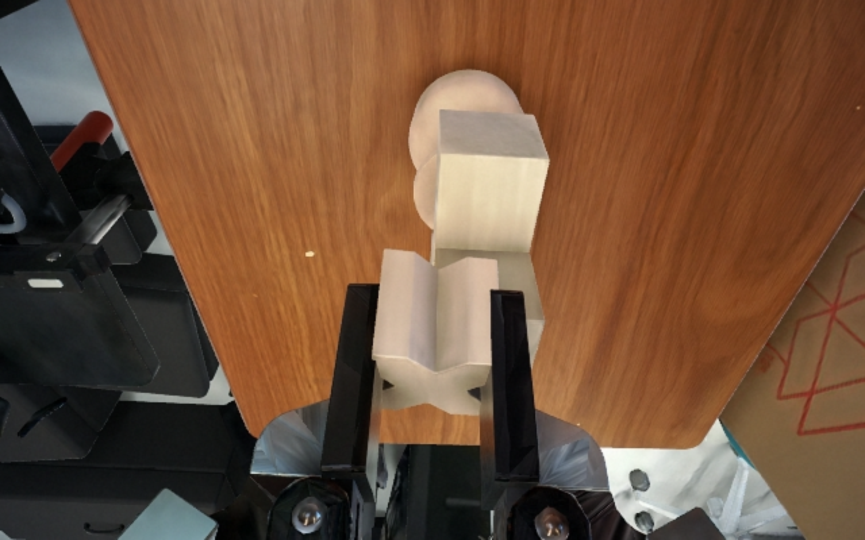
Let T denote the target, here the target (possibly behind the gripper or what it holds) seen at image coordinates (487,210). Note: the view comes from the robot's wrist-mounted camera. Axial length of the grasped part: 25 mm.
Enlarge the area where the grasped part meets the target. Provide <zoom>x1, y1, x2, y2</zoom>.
<zoom>280, 150, 650, 520</zoom>
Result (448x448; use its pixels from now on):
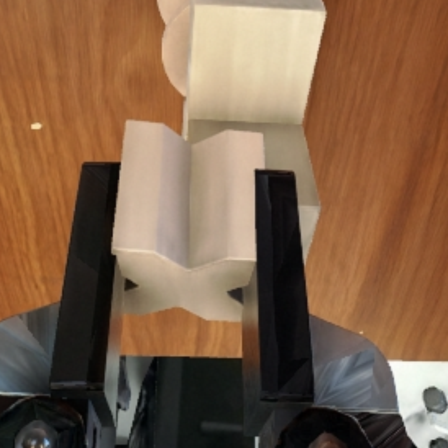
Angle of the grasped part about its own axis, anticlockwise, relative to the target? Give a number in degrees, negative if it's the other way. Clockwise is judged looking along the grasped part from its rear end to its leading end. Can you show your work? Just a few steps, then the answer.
Across its leading end, its midline runs from (121, 159) to (249, 171)
Matched to the target, that would run from (121, 162) to (250, 168)
So it's rolled about 5° clockwise
So: -5
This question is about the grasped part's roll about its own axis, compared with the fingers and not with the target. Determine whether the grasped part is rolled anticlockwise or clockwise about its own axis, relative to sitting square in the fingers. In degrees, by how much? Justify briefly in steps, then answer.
Across its leading end, its midline runs from (121, 159) to (249, 171)
Square in the fingers, that would run from (121, 162) to (250, 168)
So it's rolled about 5° clockwise
So: clockwise, 5 deg
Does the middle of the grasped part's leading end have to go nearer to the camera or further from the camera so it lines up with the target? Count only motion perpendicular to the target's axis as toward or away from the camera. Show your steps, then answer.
Leading end at (186, 165), target at (251, 73)
Gap along the axis ≈ 37.4 mm
Pushed straight on, it lands at (189, 55)
Its miss has a component of 20.3 px nearer to the camera
Scale that way ≈ 3.59 px/mm
Offset = 20.3 / 3.59 = 5.7 mm
So: further
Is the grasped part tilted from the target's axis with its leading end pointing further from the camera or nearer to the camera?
nearer
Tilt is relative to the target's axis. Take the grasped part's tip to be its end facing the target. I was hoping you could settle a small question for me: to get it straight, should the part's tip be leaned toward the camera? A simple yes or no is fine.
No
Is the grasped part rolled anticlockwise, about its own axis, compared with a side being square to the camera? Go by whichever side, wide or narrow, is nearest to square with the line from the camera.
no
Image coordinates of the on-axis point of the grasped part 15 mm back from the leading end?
(184, 236)
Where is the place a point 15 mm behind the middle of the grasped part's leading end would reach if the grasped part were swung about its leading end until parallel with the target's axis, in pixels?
(184, 226)
